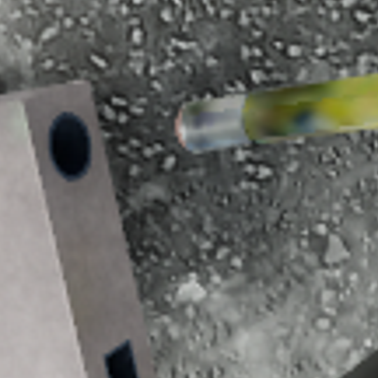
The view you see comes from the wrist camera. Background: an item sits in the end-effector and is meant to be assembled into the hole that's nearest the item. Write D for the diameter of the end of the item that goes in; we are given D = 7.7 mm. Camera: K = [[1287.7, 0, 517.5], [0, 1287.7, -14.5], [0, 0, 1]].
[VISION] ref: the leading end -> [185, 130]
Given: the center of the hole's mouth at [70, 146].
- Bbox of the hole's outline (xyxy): [51, 117, 89, 175]
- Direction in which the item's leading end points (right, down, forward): [-0.95, 0.15, 0.26]
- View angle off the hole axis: 53 deg
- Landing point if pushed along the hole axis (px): [93, 146]
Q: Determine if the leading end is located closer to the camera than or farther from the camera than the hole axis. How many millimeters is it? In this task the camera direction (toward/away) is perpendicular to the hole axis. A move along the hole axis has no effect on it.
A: Farther, 5 mm
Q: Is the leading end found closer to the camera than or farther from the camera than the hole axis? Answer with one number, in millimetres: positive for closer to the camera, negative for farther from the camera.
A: -5
